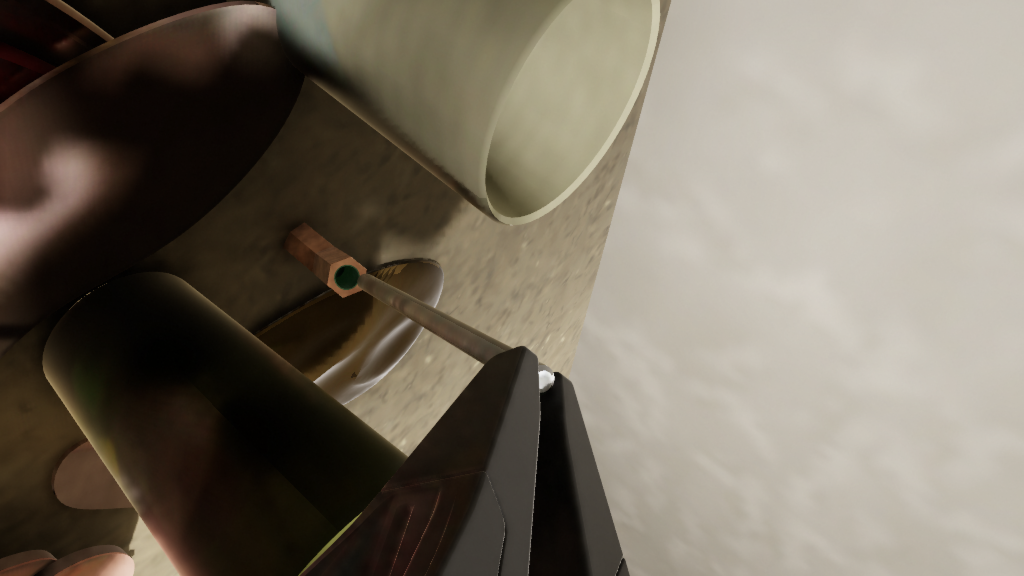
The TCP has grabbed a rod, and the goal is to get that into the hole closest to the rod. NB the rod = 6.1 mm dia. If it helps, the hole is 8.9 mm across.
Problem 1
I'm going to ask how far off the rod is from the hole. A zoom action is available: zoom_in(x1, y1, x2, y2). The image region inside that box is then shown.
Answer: zoom_in(300, 220, 400, 320)
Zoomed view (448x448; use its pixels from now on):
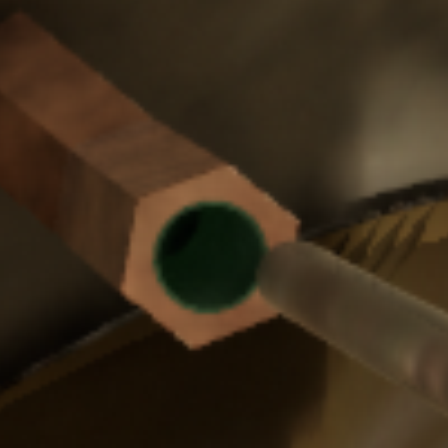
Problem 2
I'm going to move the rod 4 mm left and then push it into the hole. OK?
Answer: Yes. It's already straight, so go ahead.
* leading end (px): [290, 275]
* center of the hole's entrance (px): [211, 257]
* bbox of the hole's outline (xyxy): [158, 205, 262, 307]
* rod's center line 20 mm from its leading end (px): [355, 311]
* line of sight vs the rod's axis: 16°
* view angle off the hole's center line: 15°
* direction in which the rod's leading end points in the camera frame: [-0.44, -0.15, 0.89]
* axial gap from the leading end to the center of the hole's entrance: 13 mm
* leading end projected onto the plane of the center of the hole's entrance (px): [254, 250]
